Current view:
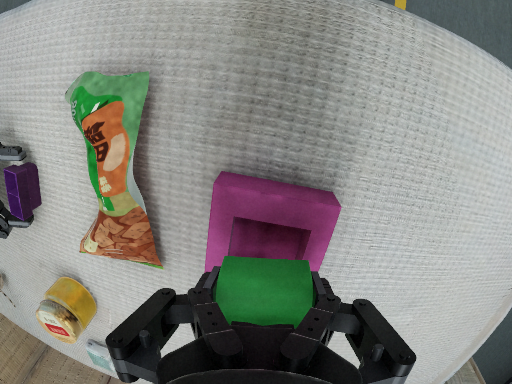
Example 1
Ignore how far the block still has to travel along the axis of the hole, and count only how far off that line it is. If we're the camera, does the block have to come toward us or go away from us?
toward us
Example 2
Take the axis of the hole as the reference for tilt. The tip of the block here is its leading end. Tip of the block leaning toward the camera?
No
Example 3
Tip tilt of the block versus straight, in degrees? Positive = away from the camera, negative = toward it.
+2.1°
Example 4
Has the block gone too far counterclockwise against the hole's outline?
Yes
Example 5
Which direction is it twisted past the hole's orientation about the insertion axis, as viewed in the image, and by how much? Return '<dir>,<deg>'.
counterclockwise,8.5
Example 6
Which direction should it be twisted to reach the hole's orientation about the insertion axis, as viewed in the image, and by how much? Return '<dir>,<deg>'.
clockwise,8.5
